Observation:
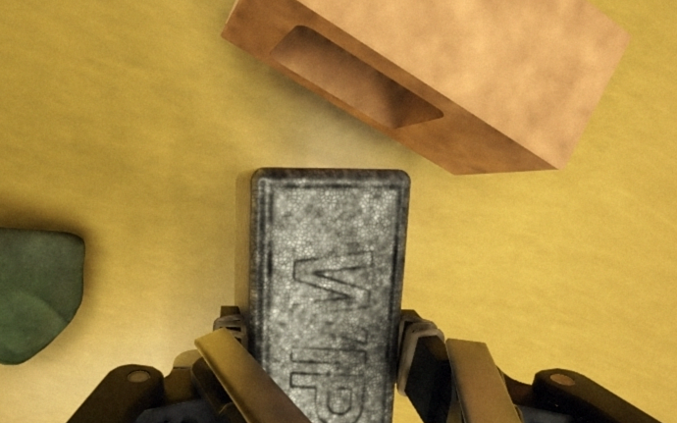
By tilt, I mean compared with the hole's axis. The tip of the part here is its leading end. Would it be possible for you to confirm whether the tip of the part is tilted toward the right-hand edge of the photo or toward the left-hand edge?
It is tilted toward the left-hand edge.
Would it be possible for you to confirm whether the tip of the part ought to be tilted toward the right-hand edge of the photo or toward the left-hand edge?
It ought to be tilted toward the right-hand edge.
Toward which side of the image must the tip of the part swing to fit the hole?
Right
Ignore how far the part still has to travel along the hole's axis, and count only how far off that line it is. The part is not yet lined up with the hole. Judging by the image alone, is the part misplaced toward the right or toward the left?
Toward the right
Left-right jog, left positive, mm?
2 mm
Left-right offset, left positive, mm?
-2 mm
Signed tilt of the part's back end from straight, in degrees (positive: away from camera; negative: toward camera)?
+9°
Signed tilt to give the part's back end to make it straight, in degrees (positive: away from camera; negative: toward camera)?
-9°
